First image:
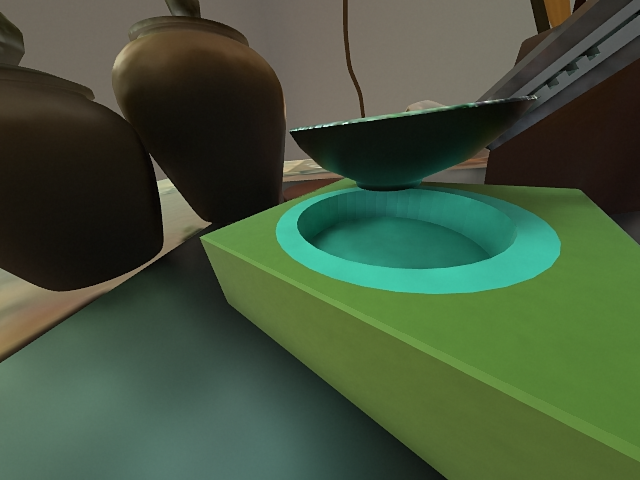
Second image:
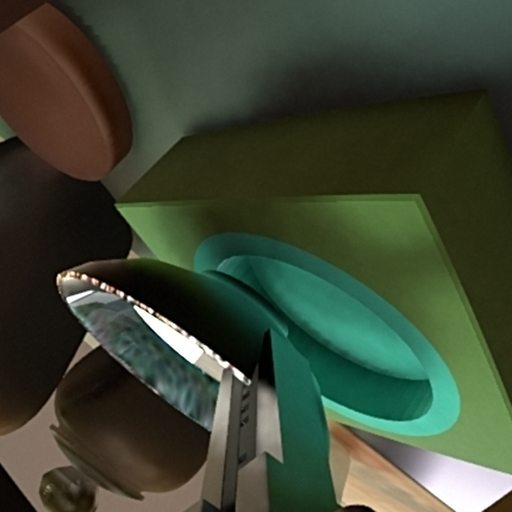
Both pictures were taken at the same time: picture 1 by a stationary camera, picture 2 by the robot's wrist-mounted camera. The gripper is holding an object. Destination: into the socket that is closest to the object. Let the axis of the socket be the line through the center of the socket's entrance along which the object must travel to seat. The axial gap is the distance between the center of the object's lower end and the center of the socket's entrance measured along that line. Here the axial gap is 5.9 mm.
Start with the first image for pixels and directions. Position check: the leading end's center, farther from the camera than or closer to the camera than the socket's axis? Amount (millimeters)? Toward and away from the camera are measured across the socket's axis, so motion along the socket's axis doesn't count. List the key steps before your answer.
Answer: The first image: leading end at [387, 182], socket at [389, 212]
The second image: leading end at [242, 305], socket at [318, 346]
Let g be the gap along the axis, d the offset away from the first image's camera, and s the offset to the right in the first image
s ≈ -1.8 mm
In the first image it looks 14.2 mm out along the axis: 0.93 g + 0.36 d = 14.2
In the second image it looks -23.1 mm across the axis (right is positive): -0.92 d + 0.4 s = -23.1
Solving: g = 5.9 mm, d = 24.3 mm
Final answer: 24.3 mm farther
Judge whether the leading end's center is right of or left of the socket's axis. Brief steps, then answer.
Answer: Leading end at [387, 182], socket at [389, 212]
Gap along the axis ≈ 5.9 mm
Pushed straight in, it lands at [386, 194]
Its miss has a component of 4.3 px left
Scale that way ≈ 2.39 px/mm
Offset = 4.3 / 2.39 = 1.8 mm
Final answer: left
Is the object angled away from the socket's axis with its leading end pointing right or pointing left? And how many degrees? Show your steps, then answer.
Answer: Leading end at [387, 182]
20 mm back along its center line: [389, 135]
If it were straight, that would be at [390, 135]
The difference has a component of 0.5 px left
At about 2.47 px/mm, that's 0.5 / 2.47 = 0.2 mm
Its tail end leans asin(0.2 / 20) = 1° that way, so its leading end points right
Final answer: 1° right
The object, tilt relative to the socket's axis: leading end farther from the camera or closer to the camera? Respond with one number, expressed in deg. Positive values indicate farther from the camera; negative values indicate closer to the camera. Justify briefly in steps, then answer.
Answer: If it were straight, the object would be seen about 77° from end-on
It's seen about 75° from end-on
Its tail end leans 77 - 75 = 2° closer to the camera, so its leading end points farther from the camera
Final answer: +2
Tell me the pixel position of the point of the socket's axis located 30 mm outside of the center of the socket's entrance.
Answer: [396, 123]
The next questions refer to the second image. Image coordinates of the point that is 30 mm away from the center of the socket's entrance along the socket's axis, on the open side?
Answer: [258, 431]
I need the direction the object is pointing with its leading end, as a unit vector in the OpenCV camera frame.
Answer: [0.54, -0.74, 0.40]
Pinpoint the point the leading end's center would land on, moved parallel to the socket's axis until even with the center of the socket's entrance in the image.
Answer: [255, 289]
